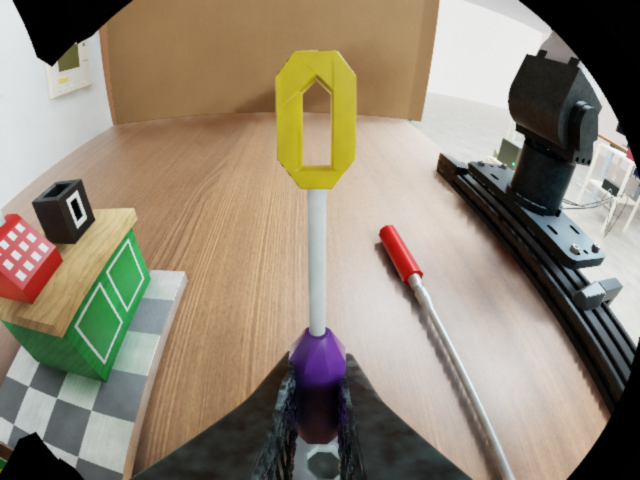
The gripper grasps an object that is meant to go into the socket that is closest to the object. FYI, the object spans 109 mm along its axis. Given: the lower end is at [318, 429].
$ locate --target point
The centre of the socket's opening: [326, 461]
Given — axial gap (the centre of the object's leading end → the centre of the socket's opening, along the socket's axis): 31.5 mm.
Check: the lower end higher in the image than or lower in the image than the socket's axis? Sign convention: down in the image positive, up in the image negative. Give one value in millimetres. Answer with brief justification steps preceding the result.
Lower end at [318, 429], socket at [326, 461]
Gap along the axis ≈ 31.5 mm
Pushed straight in, it lands at [314, 448]
Its miss has a component of 13.1 px up in the image
Scale that way ≈ 2.07 px/mm
Offset = 13.1 / 2.07 = 6.3 mm
Answer: -6.3

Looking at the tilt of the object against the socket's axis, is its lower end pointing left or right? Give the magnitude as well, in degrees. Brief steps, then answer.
Lower end at [318, 429]
50 mm back along its center line: [317, 318]
If it were straight, that would be at [329, 362]
The difference has a component of 11.0 px left
At about 4.4 px/mm, that's 11.0 / 4.4 = 2.5 mm
Its top leans asin(2.5 / 50) = 3° that way, so its lower end points right
Answer: right, 3°

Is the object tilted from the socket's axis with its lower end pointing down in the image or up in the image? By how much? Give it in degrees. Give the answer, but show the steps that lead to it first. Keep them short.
Lower end at [318, 429]
50 mm back along its center line: [317, 318]
If it were straight, that would be at [329, 362]
The difference has a component of 47.4 px up in the image
At about 3.58 px/mm, that's 47.4 / 3.58 = 13.2 mm
Its top leans asin(13.2 / 50) = 15° that way, so its lower end points down in the image
Answer: down, 15°
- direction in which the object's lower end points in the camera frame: [0.00, 0.93, 0.36]
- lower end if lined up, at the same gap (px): [332, 445]
